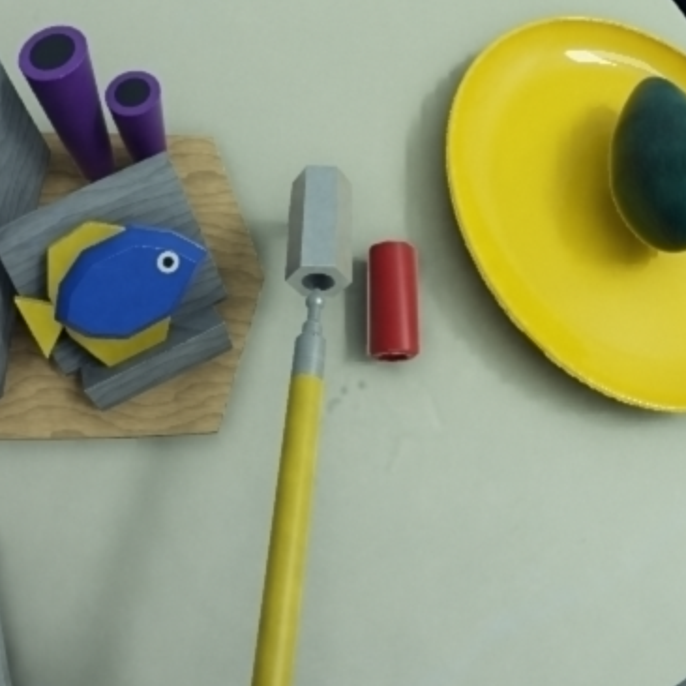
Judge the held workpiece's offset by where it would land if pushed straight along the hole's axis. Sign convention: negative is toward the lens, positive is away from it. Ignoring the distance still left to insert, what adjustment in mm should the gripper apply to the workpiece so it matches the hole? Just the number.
5.7
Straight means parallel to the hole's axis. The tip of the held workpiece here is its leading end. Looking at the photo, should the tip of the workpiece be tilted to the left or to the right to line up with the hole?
To the left.
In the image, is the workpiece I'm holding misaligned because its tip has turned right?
Yes
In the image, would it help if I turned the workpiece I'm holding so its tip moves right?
No
